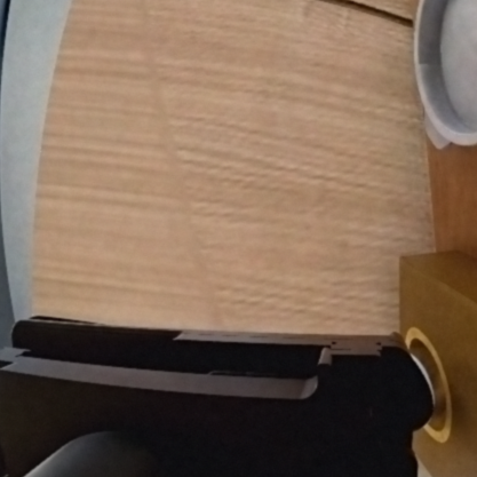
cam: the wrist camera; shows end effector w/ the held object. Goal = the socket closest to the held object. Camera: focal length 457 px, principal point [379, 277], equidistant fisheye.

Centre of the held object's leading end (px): [410, 387]
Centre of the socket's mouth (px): [426, 384]
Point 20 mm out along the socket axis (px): [381, 395]
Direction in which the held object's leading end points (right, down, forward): [0.78, -0.04, 0.63]
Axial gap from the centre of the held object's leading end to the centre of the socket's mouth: 7 mm
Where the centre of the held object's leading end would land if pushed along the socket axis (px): [425, 383]
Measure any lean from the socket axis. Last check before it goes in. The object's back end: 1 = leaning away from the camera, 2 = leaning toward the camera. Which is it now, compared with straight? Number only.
2
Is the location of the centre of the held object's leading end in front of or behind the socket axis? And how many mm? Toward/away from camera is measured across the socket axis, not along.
0 mm
